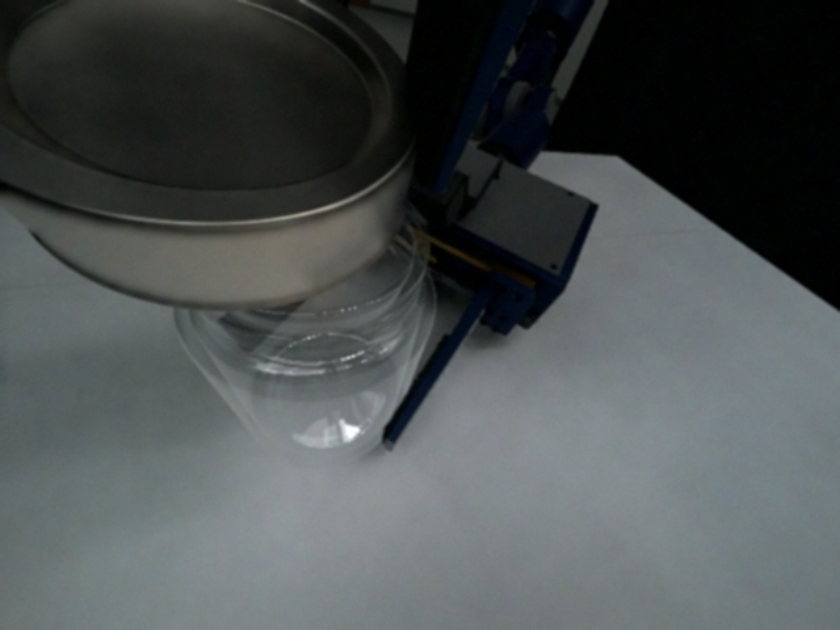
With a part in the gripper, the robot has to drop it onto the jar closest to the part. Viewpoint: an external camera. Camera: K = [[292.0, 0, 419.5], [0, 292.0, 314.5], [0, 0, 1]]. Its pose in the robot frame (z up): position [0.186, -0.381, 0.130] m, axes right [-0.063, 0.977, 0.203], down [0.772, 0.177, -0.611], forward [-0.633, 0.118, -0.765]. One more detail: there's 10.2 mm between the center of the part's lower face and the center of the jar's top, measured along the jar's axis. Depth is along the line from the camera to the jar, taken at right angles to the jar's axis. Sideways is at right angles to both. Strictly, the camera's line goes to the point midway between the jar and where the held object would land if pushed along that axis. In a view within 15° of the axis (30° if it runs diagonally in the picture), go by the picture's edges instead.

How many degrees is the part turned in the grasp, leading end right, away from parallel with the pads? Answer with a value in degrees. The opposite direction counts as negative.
0
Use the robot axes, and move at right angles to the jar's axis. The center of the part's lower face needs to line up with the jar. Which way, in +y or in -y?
+y
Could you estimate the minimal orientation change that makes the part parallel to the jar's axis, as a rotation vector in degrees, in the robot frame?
[5, -13, 0]
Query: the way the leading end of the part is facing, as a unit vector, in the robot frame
[-0.23, -0.09, -0.97]
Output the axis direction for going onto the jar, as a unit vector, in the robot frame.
[0.00, 0.00, -1.00]
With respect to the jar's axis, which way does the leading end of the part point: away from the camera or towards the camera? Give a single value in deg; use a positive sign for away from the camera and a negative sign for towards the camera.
14
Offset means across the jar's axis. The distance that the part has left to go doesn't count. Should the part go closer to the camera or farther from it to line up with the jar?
Closer
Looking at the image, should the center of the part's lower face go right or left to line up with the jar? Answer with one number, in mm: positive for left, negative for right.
-12.4
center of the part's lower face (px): (246, 162)
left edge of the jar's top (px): (163, 226)
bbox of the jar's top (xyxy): [162, 160, 431, 315]
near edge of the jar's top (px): (337, 315)
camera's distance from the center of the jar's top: 8.2 cm
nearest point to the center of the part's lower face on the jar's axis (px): (310, 181)
